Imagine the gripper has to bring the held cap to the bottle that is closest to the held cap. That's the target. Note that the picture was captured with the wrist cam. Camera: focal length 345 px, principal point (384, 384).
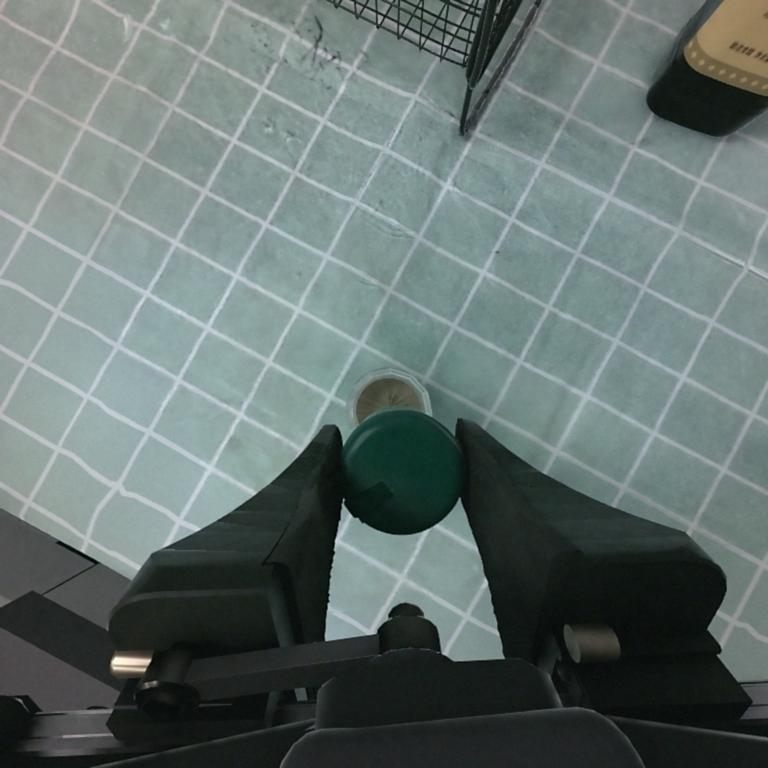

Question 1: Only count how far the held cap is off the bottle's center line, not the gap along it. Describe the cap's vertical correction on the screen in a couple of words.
Move it up
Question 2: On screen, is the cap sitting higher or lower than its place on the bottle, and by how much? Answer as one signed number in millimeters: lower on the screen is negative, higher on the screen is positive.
-14.1 mm
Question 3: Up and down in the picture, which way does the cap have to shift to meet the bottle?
Up
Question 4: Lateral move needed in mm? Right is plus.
-3.7 mm
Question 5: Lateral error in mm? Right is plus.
3.7 mm
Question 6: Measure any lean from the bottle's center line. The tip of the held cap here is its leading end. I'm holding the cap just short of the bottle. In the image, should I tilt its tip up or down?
Down
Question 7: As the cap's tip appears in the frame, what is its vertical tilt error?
Tip tilted up
